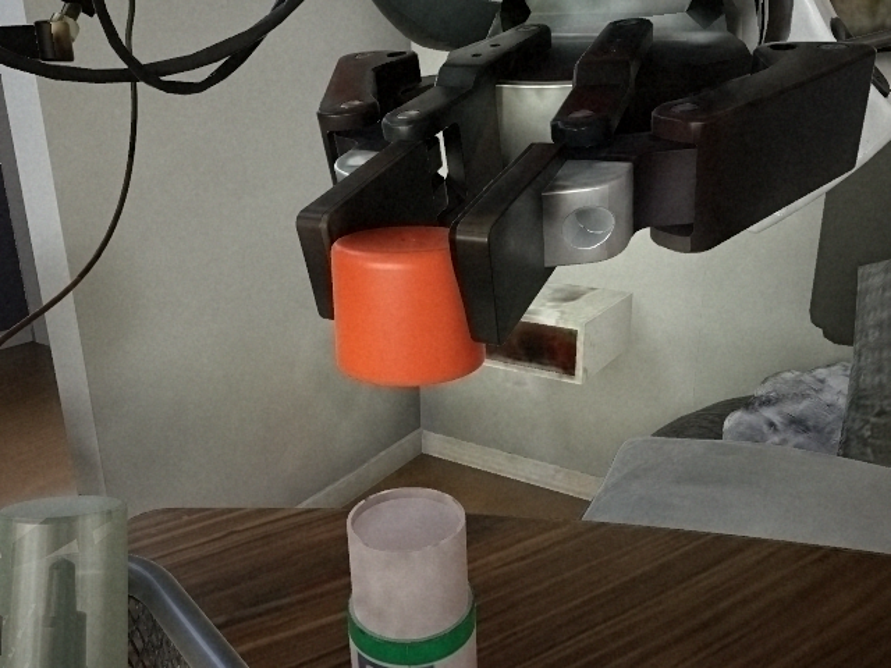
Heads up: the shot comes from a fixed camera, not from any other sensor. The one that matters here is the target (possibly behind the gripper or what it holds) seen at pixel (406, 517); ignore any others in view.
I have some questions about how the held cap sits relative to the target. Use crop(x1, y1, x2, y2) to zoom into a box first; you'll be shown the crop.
crop(70, 148, 590, 668)
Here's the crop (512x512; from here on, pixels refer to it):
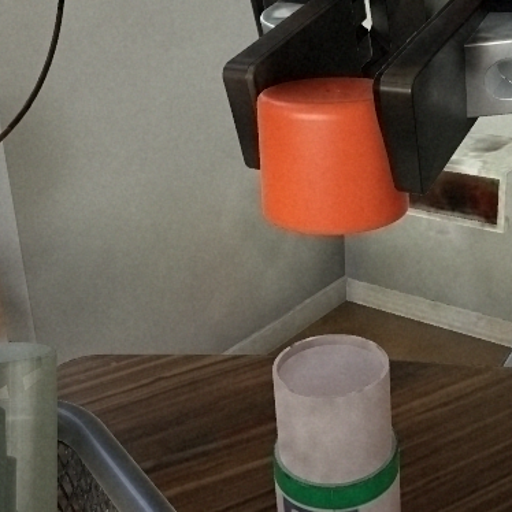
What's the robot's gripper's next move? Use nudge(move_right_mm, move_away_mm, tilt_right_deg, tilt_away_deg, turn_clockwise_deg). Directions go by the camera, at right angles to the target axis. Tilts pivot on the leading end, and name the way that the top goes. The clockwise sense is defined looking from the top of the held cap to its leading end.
nudge(-2.6, 3.4, -1, 0, 0)
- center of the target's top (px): [330, 363]
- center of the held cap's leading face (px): [336, 207]
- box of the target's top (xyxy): [272, 334, 388, 398]
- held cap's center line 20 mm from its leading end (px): [332, 98]
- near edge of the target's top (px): [332, 398]
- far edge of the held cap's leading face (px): [334, 184]
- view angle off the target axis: 58 deg
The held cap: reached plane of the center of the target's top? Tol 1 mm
no
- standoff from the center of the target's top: 34 mm
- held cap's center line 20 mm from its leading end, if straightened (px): [330, 98]
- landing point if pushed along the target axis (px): [344, 372]
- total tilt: 1 deg
